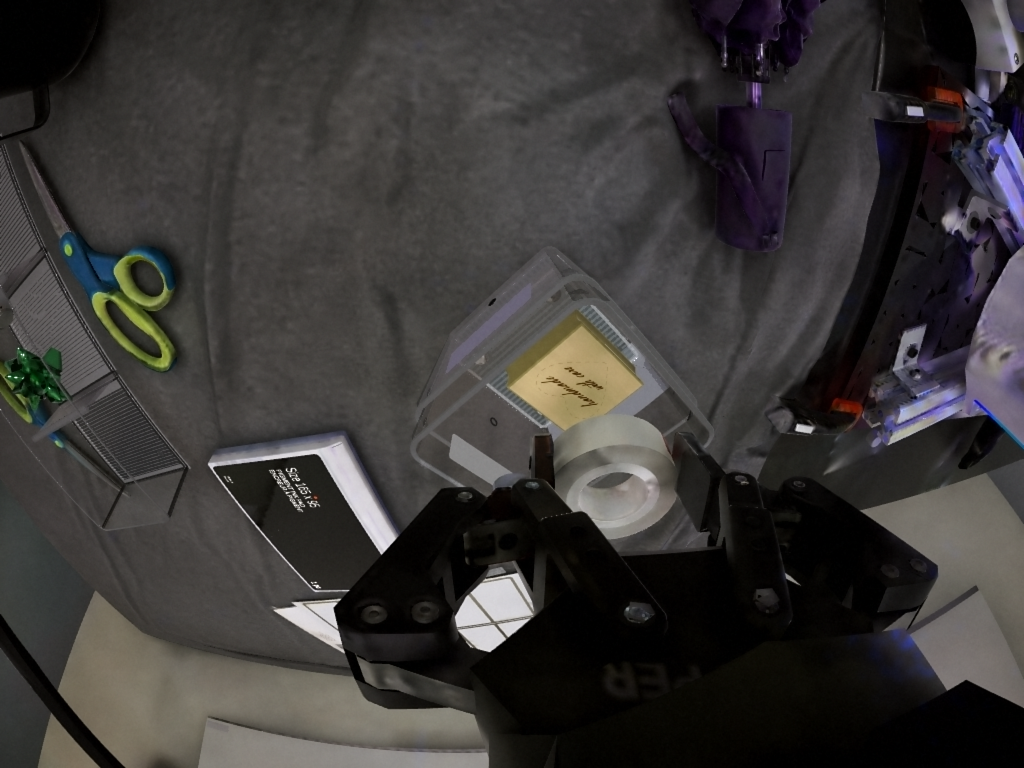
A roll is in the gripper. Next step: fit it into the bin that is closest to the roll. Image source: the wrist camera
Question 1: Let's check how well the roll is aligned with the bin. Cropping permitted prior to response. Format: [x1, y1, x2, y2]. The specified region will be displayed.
[360, 158, 970, 768]
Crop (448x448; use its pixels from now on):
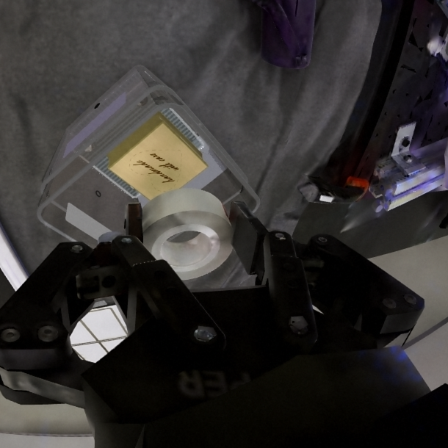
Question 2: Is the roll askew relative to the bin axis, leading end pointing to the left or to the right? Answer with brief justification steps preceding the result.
Leading end at [181, 225]
10 mm back along its center line: [183, 237]
If it were straight, that would be at [185, 238]
The difference has a component of 1.2 px to the left
At about 1.82 px/mm, that's 1.2 / 1.82 = 0.7 mm
Its rear end leans asin(0.7 / 10) = 4° that way, so its leading end points to the right
So: Right
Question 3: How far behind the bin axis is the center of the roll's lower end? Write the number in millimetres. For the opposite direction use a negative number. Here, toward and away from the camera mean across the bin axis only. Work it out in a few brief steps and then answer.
Leading end at [181, 225], bin at [155, 212]
Gap along the axis ≈ 5.7 mm
Pushed straight in, it lands at [179, 218]
Its miss has a component of 12.8 px away from the viewer
Scale that way ≈ 1.2 px/mm
Offset = 12.8 / 1.2 = 10.7 mm
So: 10.7
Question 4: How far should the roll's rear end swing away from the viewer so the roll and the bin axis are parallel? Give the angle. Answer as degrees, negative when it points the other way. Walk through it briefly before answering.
Leading end at [181, 225]
10 mm back along its center line: [183, 237]
If it were straight, that would be at [185, 238]
The difference has a component of 1.0 px toward the viewer
At about 1.14 px/mm, that's 1.0 / 1.14 = 0.9 mm
Its rear end leans asin(0.9 / 10) = 5° that way, so its leading end points away from the viewer
So: 5
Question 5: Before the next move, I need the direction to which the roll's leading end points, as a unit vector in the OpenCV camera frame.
[0.02, -0.53, 0.85]
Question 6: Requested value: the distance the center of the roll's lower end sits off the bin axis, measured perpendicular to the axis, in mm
16.0 mm
